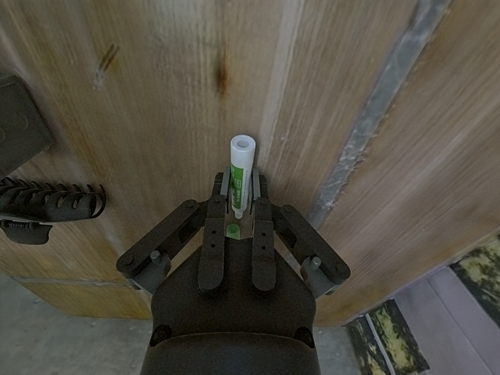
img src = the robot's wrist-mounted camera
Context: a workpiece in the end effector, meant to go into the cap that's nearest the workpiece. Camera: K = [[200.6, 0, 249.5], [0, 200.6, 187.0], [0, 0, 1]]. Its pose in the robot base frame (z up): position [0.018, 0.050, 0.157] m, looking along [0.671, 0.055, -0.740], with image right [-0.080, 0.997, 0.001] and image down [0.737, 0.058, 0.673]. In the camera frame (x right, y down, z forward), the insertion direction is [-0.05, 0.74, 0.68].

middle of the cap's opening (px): (233, 228)
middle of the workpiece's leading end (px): (237, 218)
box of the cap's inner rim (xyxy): [227, 224, 238, 233]
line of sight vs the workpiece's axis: 27.7°
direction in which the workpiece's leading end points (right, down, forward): [-0.08, 0.59, 0.80]
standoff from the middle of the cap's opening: 14 mm
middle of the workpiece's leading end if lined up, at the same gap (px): (233, 221)
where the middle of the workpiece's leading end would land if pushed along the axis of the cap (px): (237, 225)
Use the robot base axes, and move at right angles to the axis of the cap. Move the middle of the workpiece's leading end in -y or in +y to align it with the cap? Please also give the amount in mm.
5 mm -y
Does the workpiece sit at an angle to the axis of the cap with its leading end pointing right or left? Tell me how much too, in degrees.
0.9° left
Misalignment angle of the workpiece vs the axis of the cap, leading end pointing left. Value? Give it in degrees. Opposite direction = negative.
0.9
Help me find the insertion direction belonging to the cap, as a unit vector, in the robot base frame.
[1.00, 0.03, 0.00]
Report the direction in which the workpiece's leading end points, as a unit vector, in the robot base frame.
[0.98, 0.00, -0.19]
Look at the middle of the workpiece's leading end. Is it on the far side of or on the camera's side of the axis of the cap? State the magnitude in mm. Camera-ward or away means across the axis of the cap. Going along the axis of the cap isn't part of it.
4 mm to the far side
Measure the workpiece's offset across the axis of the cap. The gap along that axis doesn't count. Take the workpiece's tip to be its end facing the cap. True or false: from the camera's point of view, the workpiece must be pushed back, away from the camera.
False
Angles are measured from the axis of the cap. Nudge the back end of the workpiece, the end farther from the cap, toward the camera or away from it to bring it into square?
Away from it
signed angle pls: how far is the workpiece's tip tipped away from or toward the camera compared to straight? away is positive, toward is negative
+10.9°
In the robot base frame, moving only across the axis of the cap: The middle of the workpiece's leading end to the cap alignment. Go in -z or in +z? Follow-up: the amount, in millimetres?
5 mm +z
